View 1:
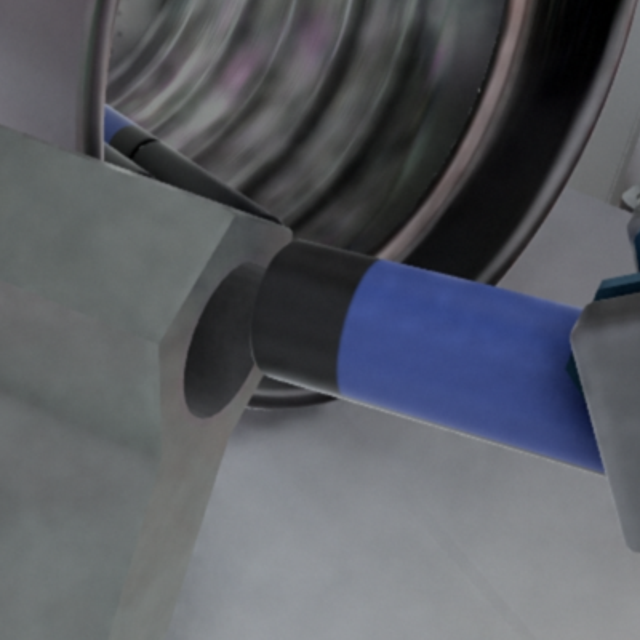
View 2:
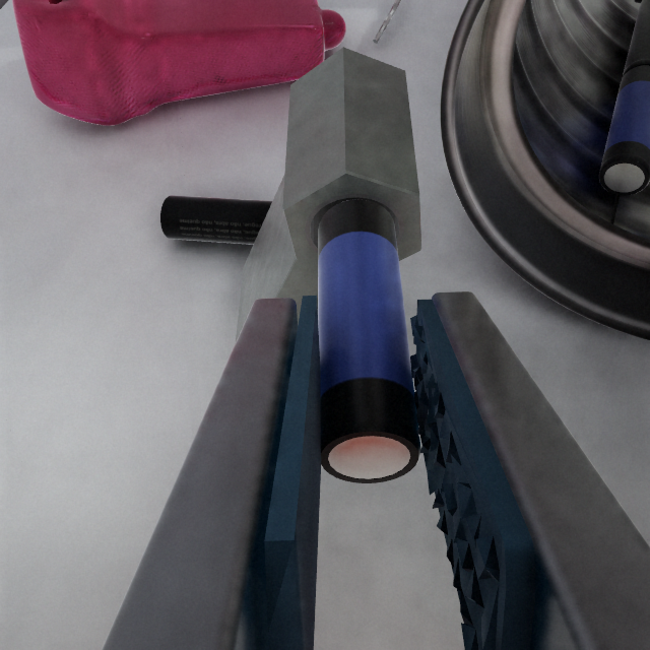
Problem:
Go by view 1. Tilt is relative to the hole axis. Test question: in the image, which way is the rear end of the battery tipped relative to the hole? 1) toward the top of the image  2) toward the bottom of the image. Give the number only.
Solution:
1
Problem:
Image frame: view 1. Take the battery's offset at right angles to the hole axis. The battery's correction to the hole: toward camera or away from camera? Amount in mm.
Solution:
Away from camera, 3 mm.
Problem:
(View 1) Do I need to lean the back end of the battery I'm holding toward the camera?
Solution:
No.
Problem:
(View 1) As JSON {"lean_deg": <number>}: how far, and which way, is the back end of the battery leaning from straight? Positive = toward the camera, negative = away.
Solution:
{"lean_deg": 2}
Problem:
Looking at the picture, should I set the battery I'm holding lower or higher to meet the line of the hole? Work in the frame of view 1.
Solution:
lower
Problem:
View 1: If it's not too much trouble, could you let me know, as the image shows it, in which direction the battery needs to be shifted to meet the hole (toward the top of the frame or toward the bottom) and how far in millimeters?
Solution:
Toward the bottom of the frame, 5 mm
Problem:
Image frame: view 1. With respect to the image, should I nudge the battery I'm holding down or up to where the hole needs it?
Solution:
down
